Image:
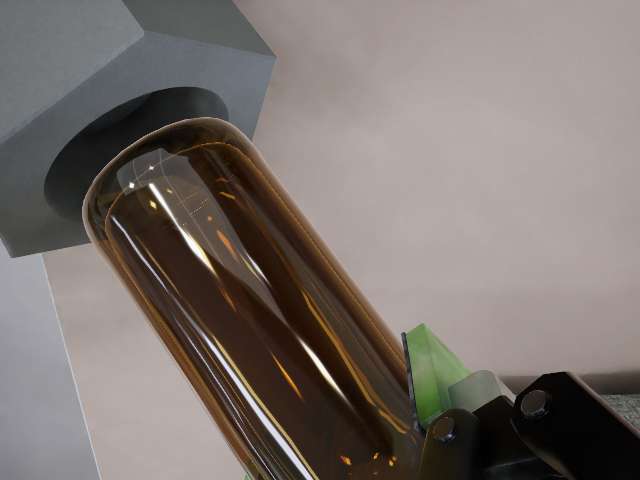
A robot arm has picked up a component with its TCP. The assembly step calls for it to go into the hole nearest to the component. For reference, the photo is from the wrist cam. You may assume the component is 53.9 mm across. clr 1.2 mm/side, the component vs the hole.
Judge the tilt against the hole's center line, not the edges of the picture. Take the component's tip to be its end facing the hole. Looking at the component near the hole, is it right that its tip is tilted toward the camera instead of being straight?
Yes

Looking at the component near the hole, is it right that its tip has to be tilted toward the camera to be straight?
No

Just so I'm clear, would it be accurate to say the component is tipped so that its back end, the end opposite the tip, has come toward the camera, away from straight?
No

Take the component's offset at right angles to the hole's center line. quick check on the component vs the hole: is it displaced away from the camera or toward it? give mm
away from the camera, 6 mm

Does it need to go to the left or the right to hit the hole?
left

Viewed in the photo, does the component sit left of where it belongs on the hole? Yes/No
No

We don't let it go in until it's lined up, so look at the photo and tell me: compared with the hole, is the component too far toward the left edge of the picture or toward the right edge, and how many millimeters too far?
Toward the right edge, 2 mm
